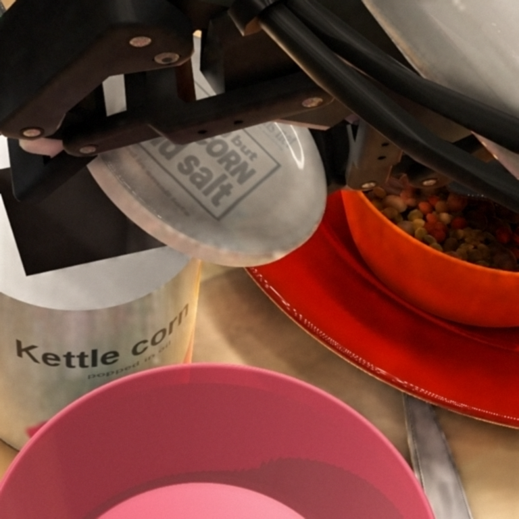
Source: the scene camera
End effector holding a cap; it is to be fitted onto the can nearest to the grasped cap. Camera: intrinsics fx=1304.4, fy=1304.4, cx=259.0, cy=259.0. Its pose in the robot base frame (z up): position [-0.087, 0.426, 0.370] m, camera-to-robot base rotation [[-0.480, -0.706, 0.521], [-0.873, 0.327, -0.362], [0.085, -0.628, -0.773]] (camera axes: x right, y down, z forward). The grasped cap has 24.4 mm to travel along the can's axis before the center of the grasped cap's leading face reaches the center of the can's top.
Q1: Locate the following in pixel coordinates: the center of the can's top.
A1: (78, 207)

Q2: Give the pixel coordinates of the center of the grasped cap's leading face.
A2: (196, 151)

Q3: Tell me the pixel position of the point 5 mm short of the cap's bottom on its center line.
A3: (205, 140)

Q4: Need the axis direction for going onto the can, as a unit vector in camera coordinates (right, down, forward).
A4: [-0.08, 0.63, 0.77]

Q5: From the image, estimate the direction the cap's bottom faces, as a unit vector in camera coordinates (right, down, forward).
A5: [-0.52, 0.55, 0.65]

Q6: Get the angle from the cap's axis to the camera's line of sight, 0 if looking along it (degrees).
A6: 51°

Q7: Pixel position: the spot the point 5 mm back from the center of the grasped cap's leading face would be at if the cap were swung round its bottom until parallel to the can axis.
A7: (197, 138)

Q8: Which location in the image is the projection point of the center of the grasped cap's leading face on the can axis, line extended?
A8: (76, 148)

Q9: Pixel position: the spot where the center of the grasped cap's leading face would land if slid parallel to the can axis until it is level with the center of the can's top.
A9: (192, 209)

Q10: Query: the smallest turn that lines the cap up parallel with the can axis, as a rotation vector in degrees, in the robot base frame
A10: [-24, 12, 0]

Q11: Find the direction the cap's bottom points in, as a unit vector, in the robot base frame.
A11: [0.20, 0.40, -0.89]

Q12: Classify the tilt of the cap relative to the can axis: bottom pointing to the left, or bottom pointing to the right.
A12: left

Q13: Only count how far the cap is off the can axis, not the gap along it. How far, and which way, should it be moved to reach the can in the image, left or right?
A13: 32.8 mm left

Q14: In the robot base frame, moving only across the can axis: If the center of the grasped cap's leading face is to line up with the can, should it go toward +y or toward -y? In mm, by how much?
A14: +y, 29.5 mm

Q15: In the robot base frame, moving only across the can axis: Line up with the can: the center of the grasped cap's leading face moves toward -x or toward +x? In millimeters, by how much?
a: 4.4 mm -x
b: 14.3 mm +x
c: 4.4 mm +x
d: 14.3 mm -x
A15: b

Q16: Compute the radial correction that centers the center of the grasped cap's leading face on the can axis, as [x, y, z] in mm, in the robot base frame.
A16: [14.3, 29.5, 0.0]

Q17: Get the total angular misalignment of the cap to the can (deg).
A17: 27°
